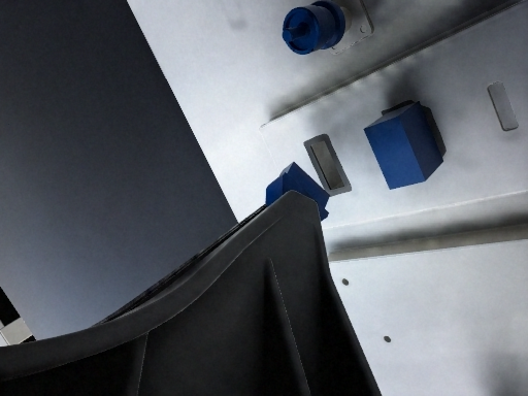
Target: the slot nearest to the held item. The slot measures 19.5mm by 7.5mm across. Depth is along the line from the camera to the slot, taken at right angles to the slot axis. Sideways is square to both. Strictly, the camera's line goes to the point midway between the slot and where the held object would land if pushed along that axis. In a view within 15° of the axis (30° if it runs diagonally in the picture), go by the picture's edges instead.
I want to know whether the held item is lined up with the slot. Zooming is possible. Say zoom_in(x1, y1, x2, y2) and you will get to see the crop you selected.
zoom_in(270, 120, 390, 240)
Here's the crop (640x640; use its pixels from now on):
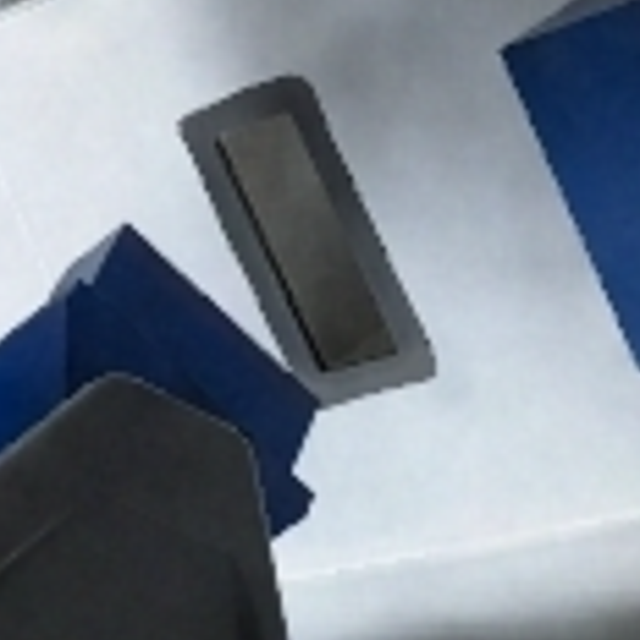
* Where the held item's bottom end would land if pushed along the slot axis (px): (304, 255)
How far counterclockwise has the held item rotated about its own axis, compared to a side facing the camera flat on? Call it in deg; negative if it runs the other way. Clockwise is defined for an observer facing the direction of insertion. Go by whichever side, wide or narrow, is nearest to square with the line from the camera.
-22.3
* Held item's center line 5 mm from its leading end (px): (171, 379)
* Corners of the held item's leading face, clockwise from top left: (64, 268), (126, 220), (321, 401), (256, 444)
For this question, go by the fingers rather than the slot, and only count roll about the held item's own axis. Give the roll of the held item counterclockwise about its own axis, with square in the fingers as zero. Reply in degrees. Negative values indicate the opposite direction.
6.2
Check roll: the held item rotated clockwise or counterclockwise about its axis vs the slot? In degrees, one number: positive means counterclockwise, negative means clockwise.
13.7
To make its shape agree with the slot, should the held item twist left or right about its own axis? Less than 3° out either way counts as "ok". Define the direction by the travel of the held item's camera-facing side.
Right
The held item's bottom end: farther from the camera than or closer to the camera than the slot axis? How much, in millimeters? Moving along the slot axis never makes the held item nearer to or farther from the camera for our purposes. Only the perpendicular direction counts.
Farther, 0.6 mm
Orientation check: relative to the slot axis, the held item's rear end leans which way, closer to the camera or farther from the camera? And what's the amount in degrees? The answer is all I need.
Closer, 4.8°
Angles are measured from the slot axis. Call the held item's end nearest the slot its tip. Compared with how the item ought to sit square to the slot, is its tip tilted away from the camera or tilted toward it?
Away from the camera
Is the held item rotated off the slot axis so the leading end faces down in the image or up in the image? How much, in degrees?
Up, 18.1°
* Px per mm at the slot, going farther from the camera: 11.0
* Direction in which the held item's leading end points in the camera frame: [0.35, -0.61, 0.70]
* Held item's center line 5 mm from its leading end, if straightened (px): (152, 364)
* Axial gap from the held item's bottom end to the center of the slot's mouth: 14.8 mm
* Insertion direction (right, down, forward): [0.61, -0.42, 0.67]
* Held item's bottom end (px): (193, 335)
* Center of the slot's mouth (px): (305, 245)
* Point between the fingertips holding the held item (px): (98, 442)
